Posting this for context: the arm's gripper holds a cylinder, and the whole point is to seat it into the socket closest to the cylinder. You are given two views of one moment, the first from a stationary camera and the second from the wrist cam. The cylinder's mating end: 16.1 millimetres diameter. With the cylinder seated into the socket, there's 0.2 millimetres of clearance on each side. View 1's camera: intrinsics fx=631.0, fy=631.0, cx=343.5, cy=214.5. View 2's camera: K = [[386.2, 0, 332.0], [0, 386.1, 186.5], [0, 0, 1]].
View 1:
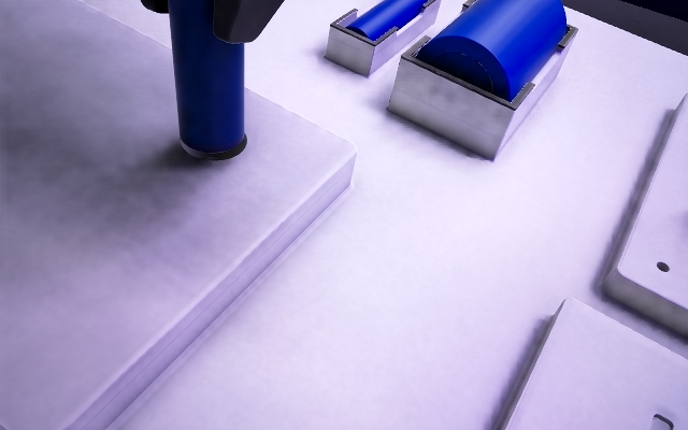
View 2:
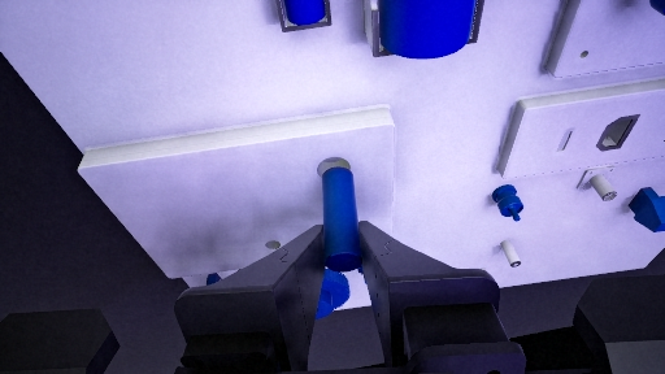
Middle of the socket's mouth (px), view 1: (213, 138)
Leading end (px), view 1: (212, 134)
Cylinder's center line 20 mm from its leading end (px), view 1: (209, 64)
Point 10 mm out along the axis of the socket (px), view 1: (214, 107)
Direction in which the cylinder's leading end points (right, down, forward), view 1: [-0.11, 0.72, 0.69]
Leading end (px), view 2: (337, 177)
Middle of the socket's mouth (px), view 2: (333, 169)
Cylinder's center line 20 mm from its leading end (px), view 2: (339, 208)
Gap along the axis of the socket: 3.6 mm
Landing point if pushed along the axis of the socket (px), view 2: (336, 172)
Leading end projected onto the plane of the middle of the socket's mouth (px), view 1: (212, 145)

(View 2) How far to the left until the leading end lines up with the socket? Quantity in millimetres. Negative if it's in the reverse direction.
1.4

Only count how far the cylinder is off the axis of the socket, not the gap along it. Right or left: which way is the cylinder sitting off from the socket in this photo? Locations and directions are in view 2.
right

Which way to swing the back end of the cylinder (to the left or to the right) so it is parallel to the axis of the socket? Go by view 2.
Right

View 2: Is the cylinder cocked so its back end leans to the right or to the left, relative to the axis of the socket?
Left

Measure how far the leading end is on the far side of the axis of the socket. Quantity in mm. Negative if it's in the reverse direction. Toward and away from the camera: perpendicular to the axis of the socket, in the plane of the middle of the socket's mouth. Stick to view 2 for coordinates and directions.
2.3
